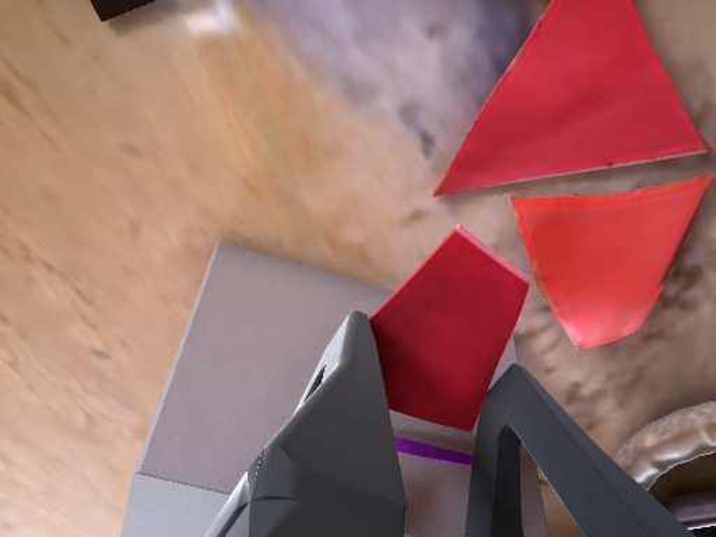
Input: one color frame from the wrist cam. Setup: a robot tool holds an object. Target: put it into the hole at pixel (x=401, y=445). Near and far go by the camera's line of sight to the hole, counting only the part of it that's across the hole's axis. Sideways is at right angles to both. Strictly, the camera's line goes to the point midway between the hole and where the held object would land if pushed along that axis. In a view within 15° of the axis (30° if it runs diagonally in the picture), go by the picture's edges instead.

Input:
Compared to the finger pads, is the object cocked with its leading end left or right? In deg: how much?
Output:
4 degrees right
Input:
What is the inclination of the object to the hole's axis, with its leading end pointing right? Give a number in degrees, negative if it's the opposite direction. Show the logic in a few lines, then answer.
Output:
Leading end at [391, 409]
50 mm back along its center line: [491, 248]
If it were straight, that would be at [470, 245]
The difference has a component of 20.7 px right
At about 4.95 px/mm, that's 20.7 / 4.95 = 4.2 mm
Its tail end leans asin(4.2 / 50) = 5° that way, so its leading end points left
Answer: -5
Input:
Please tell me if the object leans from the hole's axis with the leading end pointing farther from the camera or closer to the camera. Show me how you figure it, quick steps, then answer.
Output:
If it were straight, the object would be seen about 47° from end-on
It's seen about 50° from end-on
Its tail end leans 50 - 47 = 3° farther from the camera, so its leading end points closer to the camera
Answer: Closer
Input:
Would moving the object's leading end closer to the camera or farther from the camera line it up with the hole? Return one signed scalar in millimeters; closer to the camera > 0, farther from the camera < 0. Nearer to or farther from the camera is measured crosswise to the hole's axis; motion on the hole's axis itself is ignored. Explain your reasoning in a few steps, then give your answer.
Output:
Leading end at [391, 409], hole at [401, 445]
Gap along the axis ≈ 14.6 mm
Pushed straight in, it lands at [373, 447]
Its miss has a component of 15.3 px closer to the camera
Scale that way ≈ 2.89 px/mm
Offset = 15.3 / 2.89 = 5.3 mm
Answer: -5.3
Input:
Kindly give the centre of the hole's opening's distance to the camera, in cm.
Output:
20.2 cm
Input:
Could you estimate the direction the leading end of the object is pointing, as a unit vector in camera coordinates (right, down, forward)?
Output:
[-0.39, 0.75, 0.53]
